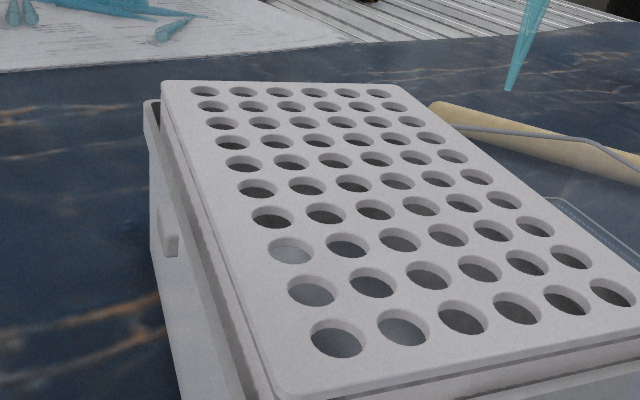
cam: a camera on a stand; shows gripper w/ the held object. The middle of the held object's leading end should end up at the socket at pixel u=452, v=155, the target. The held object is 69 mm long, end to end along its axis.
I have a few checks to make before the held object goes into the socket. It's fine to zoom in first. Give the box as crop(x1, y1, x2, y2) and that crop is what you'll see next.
crop(350, 10, 590, 250)
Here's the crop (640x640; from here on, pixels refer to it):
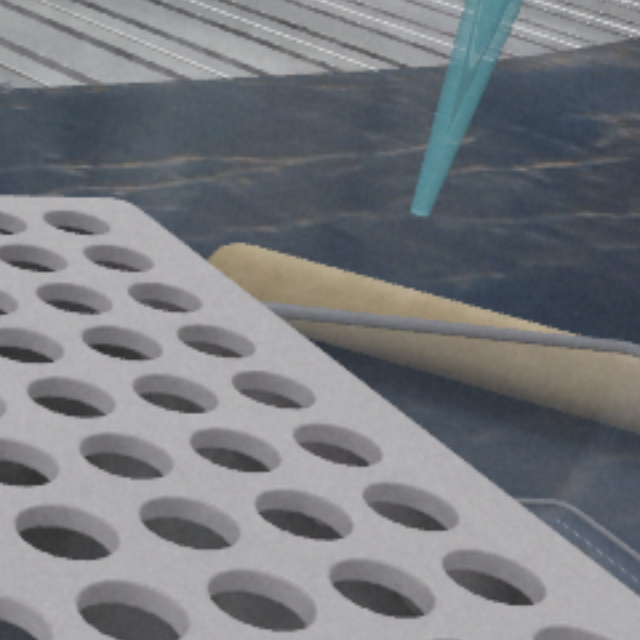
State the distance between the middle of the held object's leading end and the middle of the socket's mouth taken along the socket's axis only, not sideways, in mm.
19.6
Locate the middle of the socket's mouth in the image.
x=273, y=388
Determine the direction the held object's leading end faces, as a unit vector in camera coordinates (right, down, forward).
[-0.15, 0.84, 0.52]
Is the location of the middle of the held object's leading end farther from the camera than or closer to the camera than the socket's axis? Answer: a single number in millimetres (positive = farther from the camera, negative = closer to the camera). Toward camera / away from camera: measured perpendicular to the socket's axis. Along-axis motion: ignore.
-1.9
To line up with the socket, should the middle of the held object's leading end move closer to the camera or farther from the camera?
Farther
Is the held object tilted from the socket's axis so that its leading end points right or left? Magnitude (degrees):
1° left
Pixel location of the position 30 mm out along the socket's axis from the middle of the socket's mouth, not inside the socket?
x=368, y=65
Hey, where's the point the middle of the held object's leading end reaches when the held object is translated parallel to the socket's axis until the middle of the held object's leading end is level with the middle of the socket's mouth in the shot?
x=352, y=418
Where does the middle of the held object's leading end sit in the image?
x=419, y=212
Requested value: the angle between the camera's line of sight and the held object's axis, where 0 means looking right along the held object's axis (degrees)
73
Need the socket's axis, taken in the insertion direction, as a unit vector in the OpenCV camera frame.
[-0.15, 0.86, 0.50]
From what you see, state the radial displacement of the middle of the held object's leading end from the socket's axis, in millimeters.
7.8
